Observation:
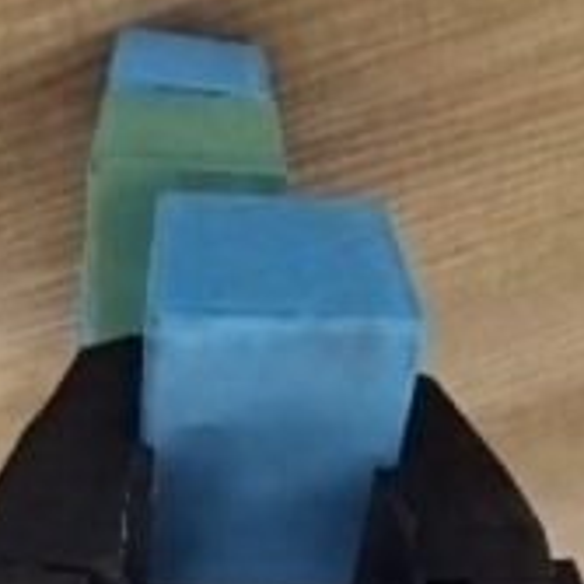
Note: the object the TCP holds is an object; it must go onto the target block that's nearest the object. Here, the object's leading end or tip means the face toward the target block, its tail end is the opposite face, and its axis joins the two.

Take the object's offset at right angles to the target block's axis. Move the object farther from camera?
Yes

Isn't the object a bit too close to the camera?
Yes

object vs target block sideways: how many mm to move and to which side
12 mm, left

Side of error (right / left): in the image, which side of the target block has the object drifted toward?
Right

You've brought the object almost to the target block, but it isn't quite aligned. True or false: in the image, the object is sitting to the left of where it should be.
False
